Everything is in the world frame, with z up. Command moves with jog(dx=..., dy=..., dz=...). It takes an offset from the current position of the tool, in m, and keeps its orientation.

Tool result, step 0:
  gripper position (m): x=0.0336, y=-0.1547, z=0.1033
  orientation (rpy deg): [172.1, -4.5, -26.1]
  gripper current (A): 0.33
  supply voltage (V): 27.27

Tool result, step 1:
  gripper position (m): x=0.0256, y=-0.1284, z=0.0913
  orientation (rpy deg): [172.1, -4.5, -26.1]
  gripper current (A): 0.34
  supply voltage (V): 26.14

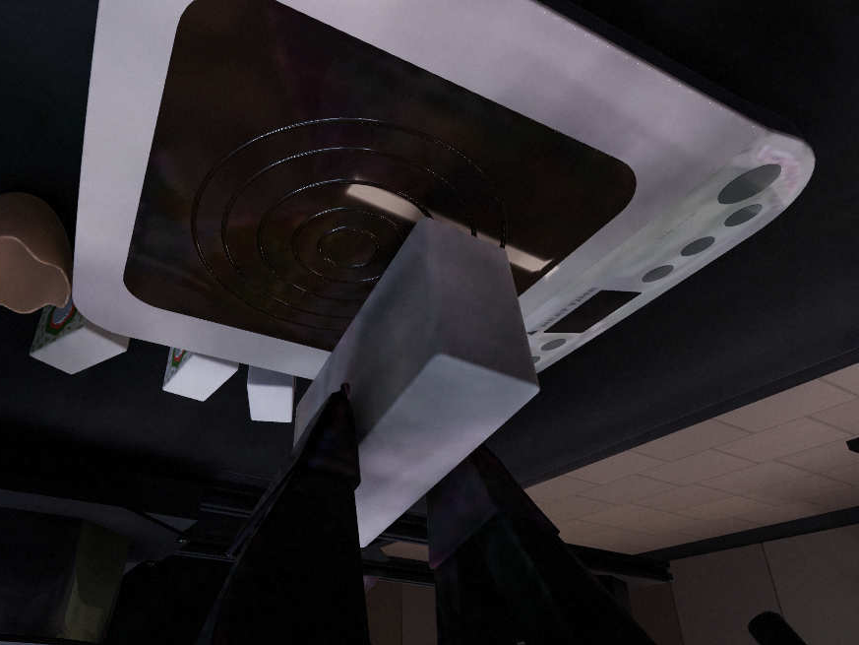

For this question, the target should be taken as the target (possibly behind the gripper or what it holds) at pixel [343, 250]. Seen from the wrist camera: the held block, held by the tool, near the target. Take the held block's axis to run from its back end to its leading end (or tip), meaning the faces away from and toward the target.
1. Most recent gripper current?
0.34 A
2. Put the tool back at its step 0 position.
jog(dx=0.0080, dy=-0.0263, dz=0.0120)
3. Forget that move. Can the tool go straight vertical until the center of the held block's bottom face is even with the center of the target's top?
jog(dx=0.0000, dy=0.0000, dz=-0.0371)
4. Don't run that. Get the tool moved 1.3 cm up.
jog(dx=0.0000, dy=0.0000, dz=0.0130)
